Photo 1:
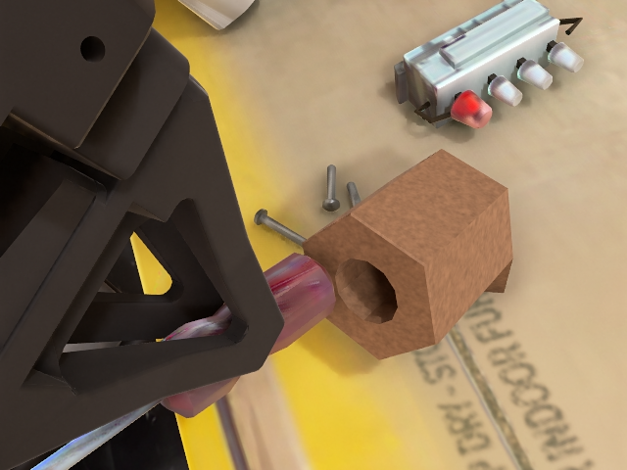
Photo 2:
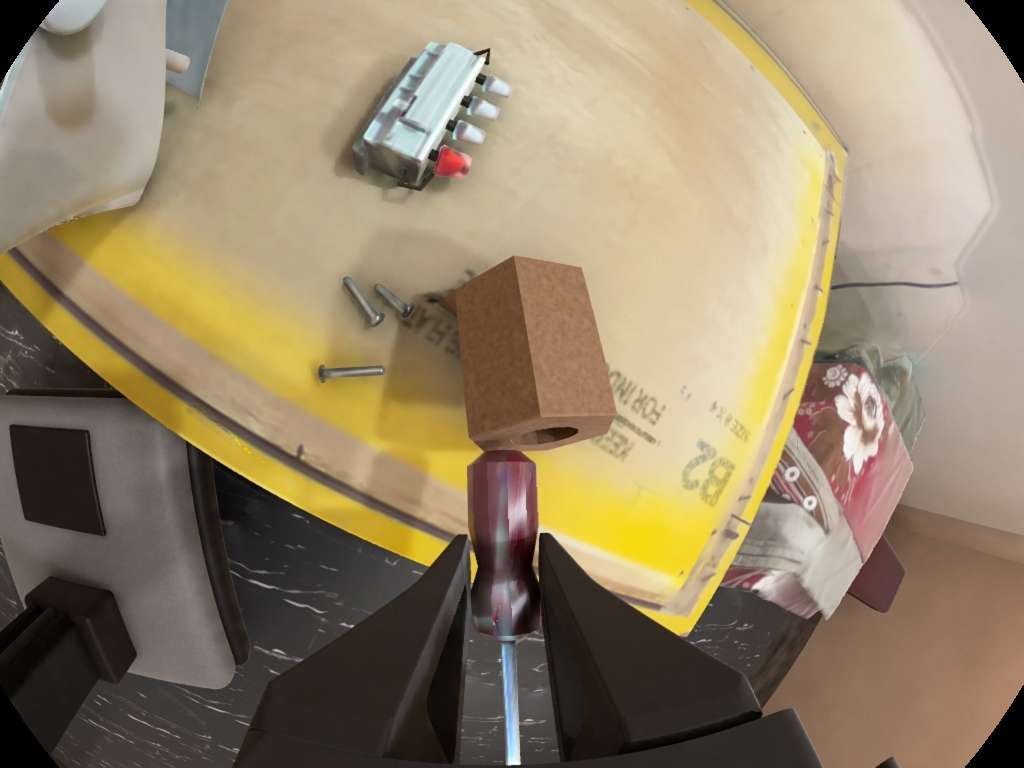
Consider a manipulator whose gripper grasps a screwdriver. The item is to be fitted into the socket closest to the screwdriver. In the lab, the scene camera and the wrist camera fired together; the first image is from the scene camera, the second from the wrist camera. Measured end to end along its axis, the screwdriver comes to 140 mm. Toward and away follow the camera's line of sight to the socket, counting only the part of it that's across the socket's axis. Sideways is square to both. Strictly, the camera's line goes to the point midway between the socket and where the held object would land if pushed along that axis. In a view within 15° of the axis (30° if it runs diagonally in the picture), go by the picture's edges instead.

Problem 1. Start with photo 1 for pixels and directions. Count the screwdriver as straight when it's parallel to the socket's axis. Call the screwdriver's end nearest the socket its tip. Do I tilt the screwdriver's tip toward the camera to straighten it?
No.
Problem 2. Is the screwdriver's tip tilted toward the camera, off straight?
Yes.
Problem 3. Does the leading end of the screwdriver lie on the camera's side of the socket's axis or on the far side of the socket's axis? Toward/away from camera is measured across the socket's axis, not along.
Far side
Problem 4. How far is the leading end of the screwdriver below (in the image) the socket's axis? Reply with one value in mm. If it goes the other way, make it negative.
-11.8
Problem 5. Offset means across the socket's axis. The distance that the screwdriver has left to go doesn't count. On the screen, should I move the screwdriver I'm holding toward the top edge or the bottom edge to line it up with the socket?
bottom
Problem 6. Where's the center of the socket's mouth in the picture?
[365, 291]
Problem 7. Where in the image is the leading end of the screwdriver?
[318, 277]
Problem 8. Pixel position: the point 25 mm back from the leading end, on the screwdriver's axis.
[254, 323]
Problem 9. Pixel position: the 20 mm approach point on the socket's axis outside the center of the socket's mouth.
[322, 329]
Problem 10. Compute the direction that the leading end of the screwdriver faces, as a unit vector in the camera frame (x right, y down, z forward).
[0.69, -0.45, 0.56]
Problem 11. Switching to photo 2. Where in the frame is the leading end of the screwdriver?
[501, 452]
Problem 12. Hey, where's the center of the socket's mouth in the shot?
[544, 436]
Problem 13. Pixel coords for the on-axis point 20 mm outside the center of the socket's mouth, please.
[554, 500]
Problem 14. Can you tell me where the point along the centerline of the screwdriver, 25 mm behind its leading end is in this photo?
[504, 536]
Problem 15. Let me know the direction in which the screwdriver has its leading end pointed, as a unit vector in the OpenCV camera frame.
[-0.03, -0.95, 0.31]
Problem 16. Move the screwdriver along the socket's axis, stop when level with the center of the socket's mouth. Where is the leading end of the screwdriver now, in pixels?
[500, 440]
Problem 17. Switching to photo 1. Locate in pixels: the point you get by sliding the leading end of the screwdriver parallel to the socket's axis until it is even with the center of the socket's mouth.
[326, 271]
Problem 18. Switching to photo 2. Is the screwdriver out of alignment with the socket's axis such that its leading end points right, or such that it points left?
Right
